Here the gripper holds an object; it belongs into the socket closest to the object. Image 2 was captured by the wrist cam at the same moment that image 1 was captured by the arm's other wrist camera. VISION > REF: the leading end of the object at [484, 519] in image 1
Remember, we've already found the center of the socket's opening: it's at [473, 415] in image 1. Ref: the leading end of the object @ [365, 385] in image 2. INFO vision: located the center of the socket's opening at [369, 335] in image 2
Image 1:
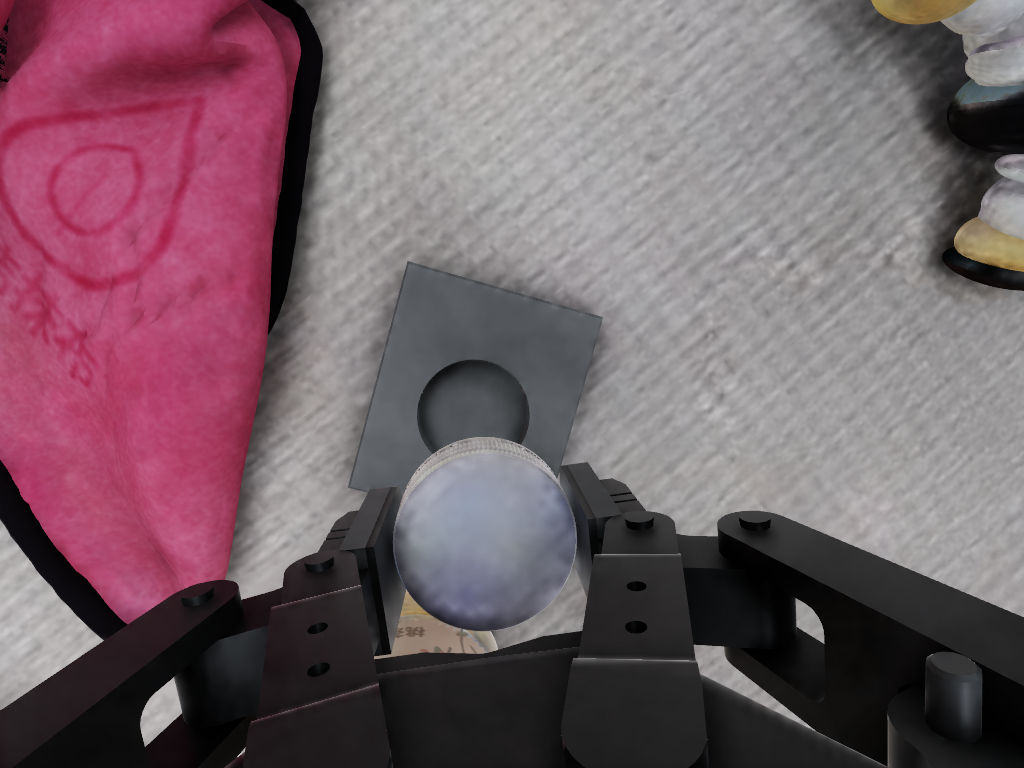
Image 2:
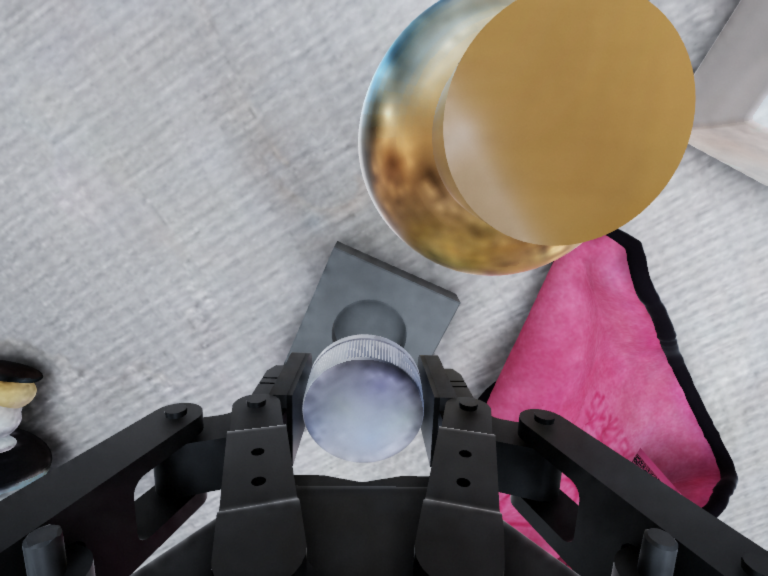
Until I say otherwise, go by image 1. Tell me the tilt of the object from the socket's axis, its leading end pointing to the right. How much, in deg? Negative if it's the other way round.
+0.8
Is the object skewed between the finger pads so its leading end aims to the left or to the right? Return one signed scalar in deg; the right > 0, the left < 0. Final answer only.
-1.3
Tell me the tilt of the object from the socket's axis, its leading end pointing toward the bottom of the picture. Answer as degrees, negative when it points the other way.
+0.7
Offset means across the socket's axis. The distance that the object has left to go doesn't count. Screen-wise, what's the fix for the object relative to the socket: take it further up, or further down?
Take it further up on the screen.
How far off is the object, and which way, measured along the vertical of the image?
14.2 mm toward the bottom
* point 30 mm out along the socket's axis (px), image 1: [475, 428]
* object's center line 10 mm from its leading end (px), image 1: [485, 532]
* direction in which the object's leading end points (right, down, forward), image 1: [-0.07, -0.07, 0.99]
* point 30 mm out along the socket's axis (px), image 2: [366, 359]
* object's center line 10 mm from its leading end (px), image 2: [364, 400]
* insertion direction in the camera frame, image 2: [0.00, -0.29, 0.96]
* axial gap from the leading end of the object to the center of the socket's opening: 78.9 mm
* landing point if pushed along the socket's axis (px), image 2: [371, 310]
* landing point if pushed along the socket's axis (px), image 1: [475, 454]
